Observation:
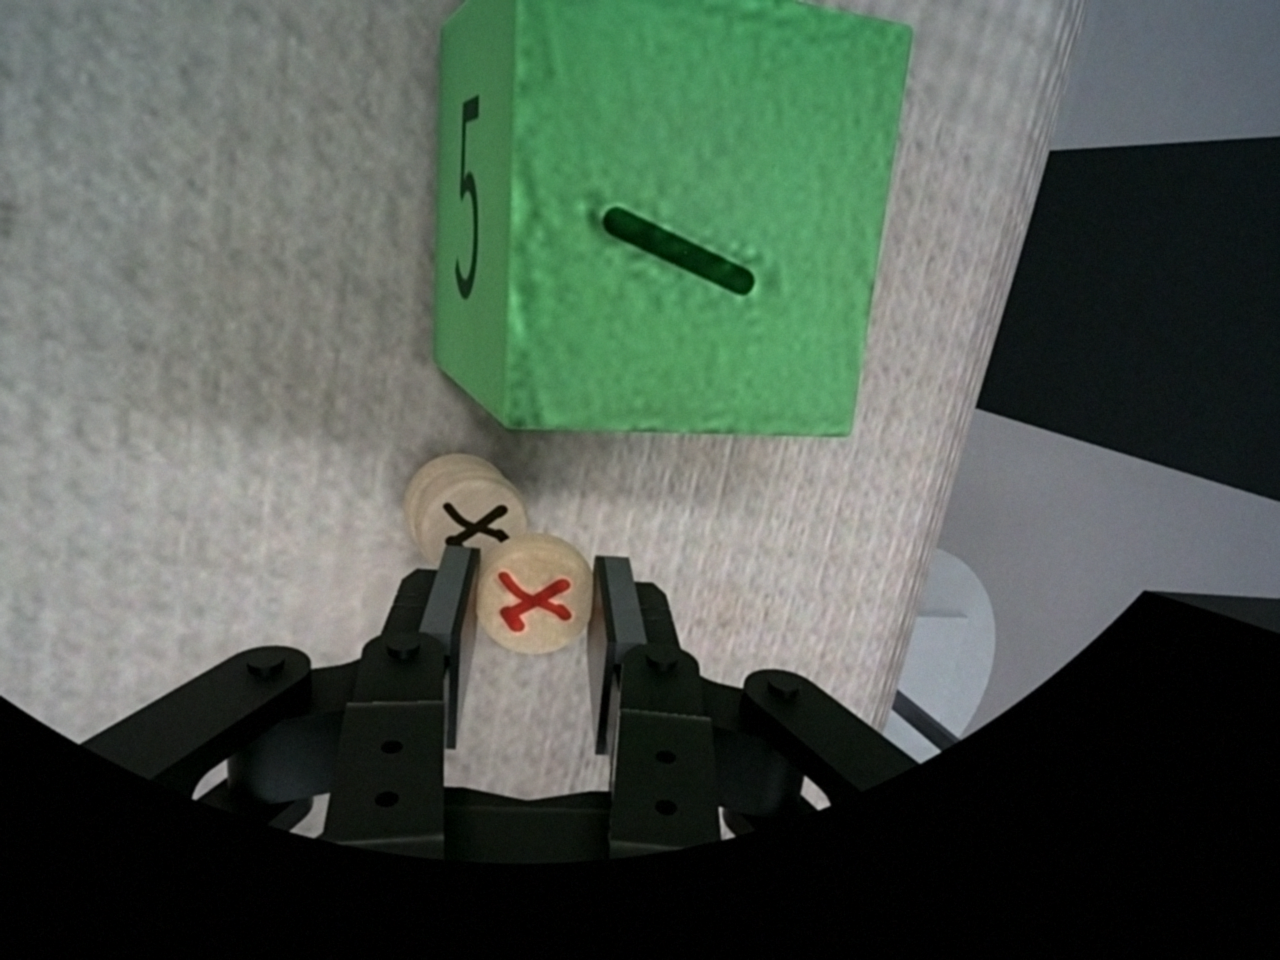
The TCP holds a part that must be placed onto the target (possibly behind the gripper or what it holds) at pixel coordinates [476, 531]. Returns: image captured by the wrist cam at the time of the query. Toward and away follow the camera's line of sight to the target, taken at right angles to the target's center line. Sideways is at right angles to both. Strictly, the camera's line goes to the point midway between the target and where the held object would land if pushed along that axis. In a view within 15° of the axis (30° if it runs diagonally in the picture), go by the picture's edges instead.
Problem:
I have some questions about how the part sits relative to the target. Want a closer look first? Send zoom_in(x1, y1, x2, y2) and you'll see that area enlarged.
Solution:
zoom_in(360, 340, 720, 700)
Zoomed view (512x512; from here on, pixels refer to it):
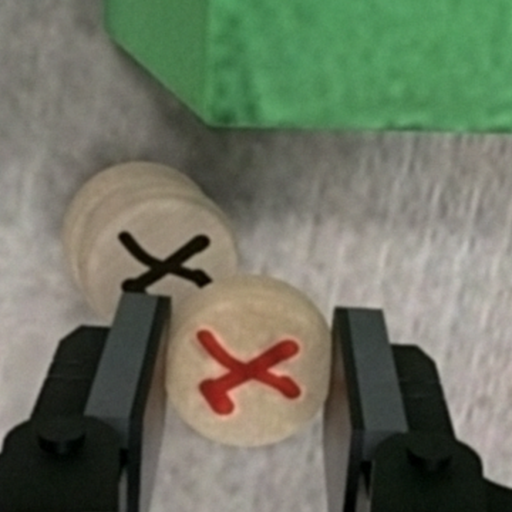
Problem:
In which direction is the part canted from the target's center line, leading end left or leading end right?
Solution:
right
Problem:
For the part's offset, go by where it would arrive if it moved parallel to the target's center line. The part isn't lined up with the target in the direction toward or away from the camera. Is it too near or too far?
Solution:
Too far
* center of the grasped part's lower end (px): (249, 344)
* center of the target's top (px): (165, 272)
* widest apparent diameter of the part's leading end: 161 px
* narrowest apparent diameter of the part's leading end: 144 px
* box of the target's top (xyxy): [87, 198, 240, 343]
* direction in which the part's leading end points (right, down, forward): [-0.09, -0.33, 0.94]
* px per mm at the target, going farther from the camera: 6.0
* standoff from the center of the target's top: 14 mm
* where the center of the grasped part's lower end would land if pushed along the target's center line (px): (228, 310)
